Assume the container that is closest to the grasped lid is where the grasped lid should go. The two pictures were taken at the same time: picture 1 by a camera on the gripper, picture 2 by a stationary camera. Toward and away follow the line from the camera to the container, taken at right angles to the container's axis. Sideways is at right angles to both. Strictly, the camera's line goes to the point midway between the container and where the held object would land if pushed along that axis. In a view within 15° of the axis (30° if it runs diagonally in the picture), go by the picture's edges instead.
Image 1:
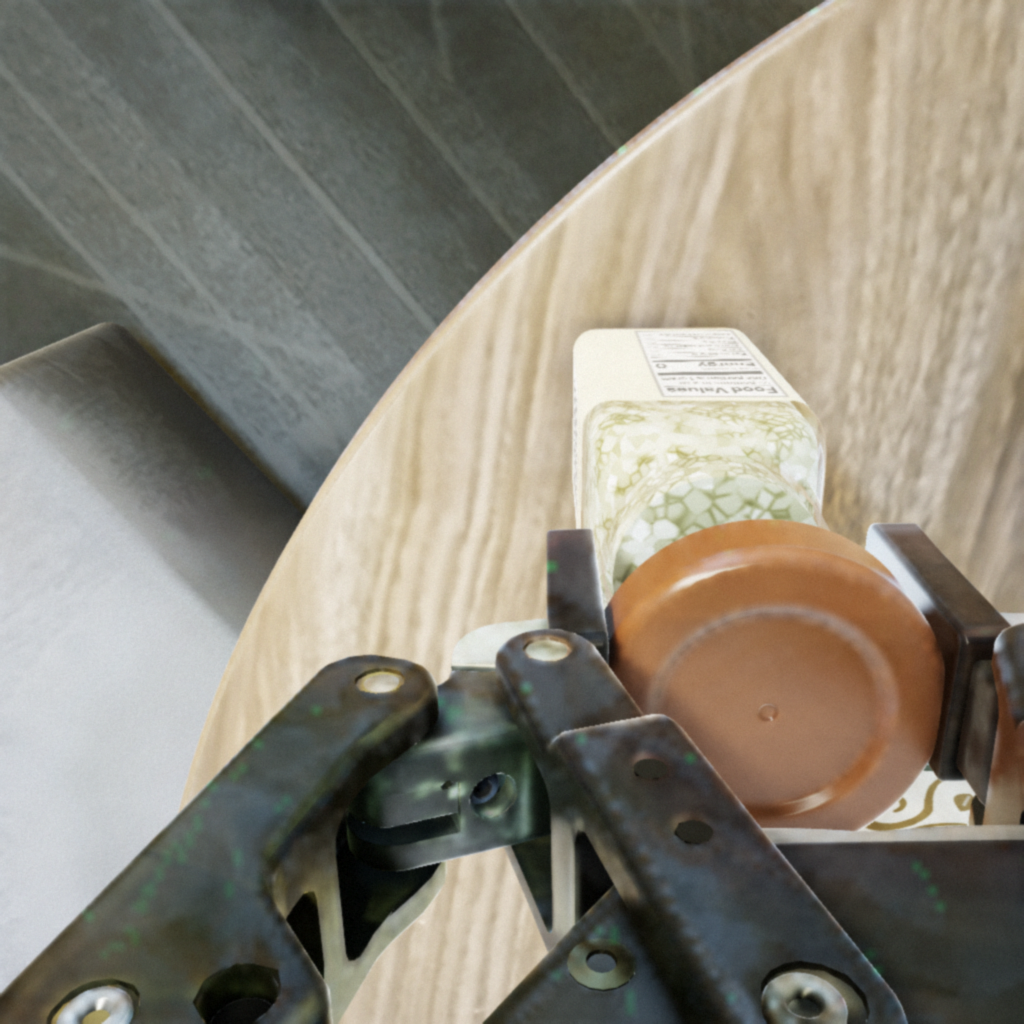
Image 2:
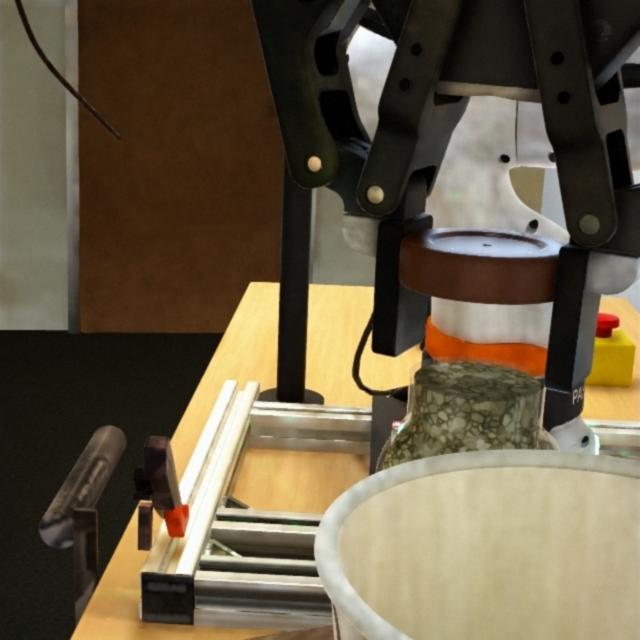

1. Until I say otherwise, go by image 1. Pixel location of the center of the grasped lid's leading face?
(753, 671)

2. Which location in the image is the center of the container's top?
(720, 580)

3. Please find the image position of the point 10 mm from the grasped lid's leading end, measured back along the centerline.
(767, 709)

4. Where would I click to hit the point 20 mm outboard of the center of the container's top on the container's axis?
(743, 638)

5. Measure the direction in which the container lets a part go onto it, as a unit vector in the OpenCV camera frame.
[0.02, -0.35, 0.94]

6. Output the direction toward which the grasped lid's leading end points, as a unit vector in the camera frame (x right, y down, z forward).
[0.03, -0.34, 0.94]

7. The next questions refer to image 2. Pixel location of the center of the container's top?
(477, 375)

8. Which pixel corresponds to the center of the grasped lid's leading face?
(483, 285)

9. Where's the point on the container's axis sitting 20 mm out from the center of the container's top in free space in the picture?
(483, 303)

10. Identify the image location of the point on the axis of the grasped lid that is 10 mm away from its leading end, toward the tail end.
(486, 248)

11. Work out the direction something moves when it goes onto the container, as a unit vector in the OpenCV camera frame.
[-0.04, 0.96, 0.26]

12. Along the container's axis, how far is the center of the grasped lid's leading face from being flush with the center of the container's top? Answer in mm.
25.5 mm

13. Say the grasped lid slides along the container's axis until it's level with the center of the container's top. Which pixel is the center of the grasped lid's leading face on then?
(476, 377)

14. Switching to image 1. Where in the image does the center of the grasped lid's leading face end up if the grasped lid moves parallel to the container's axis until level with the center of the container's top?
(723, 593)

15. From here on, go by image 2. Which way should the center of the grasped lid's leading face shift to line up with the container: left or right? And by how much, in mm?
right, 0.2 mm

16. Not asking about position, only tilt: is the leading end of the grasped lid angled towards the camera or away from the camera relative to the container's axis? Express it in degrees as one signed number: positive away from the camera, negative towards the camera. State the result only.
-1

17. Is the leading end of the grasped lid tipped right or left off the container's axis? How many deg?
0°

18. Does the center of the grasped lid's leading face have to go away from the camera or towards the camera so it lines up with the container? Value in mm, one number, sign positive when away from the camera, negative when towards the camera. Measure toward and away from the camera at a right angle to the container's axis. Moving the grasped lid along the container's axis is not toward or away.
2.2

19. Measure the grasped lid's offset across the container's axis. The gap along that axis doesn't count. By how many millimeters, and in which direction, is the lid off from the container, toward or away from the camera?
2.2 mm toward the camera
